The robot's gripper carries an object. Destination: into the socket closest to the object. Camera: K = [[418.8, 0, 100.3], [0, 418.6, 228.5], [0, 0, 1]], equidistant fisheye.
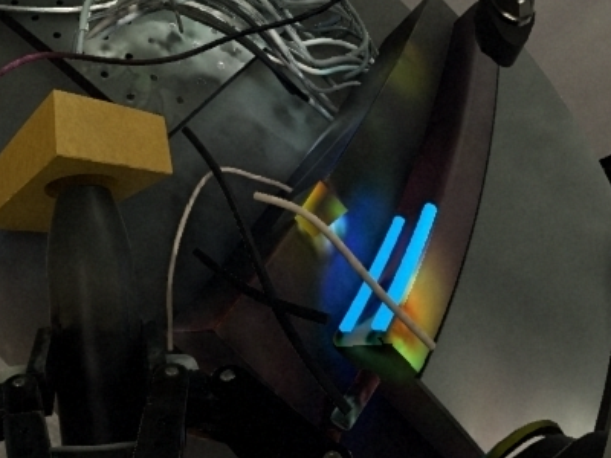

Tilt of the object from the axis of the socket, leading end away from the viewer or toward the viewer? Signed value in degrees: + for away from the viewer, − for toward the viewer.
-1
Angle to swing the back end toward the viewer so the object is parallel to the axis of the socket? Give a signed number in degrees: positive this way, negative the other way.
1
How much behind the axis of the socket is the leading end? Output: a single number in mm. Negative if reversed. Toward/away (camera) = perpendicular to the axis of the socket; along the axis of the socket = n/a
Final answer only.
2.5
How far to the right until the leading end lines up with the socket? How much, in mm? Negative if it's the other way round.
-0.4
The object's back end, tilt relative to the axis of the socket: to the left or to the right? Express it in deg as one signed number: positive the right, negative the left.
1
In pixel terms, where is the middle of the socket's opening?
x=82, y=188
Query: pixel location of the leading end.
x=83, y=191
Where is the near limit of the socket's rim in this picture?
x=81, y=173
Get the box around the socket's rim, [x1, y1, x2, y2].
[43, 173, 121, 200]
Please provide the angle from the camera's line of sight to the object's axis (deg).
72 deg
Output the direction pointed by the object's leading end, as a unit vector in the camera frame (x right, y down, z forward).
[-0.09, -0.97, 0.22]
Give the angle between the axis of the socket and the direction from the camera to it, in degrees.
71 deg
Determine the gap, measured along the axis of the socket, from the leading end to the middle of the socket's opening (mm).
0.9 mm
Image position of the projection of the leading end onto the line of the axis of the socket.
x=82, y=190
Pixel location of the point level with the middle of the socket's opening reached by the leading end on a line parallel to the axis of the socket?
x=83, y=189
